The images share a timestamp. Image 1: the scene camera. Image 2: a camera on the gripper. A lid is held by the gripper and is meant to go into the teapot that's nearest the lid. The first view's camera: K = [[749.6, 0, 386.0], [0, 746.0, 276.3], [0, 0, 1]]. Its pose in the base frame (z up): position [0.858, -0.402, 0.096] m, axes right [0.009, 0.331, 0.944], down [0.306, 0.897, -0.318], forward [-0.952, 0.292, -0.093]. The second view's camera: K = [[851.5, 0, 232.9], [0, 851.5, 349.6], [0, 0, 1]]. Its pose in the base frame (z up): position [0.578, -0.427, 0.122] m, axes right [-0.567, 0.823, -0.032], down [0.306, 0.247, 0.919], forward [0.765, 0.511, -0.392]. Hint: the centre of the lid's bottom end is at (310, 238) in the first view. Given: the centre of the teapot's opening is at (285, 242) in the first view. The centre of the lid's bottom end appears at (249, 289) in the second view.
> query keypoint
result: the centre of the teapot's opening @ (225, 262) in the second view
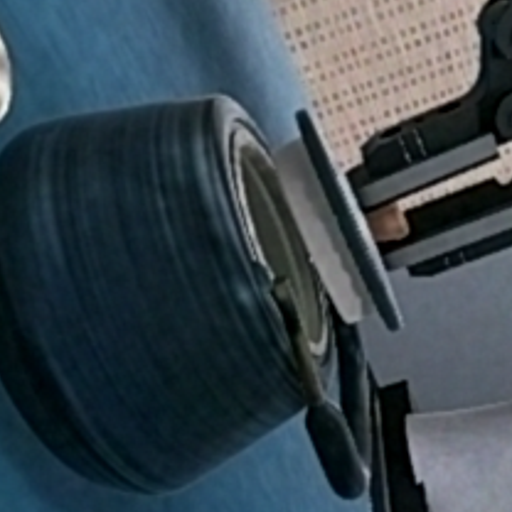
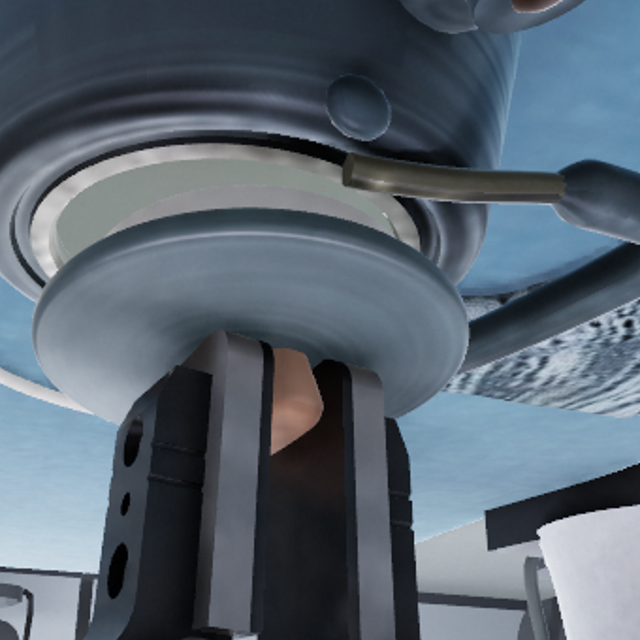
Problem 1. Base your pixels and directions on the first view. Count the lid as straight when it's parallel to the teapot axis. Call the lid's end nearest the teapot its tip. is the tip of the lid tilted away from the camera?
no
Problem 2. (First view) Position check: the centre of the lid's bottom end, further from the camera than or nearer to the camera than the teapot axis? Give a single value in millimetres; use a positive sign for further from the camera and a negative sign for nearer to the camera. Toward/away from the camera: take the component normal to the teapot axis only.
4.3
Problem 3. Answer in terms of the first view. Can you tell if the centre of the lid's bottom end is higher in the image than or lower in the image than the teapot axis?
lower
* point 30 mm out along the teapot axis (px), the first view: (397, 203)
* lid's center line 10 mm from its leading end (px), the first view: (346, 222)
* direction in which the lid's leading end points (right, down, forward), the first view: [-0.92, 0.40, 0.00]
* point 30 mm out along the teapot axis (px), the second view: (217, 448)
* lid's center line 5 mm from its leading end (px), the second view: (249, 318)
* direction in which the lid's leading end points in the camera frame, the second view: [0.01, -0.86, 0.50]
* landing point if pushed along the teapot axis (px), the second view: (250, 256)
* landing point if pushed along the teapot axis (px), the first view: (289, 245)
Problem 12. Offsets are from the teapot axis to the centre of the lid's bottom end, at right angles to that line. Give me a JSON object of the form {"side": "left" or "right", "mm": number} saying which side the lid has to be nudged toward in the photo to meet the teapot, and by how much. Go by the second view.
{"side": "left", "mm": 3.8}
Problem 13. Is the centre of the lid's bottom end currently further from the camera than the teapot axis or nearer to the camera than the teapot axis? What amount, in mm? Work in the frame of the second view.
2.2 mm nearer
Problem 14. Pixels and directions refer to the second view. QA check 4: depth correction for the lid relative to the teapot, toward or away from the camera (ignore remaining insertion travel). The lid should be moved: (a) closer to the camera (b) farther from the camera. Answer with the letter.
b
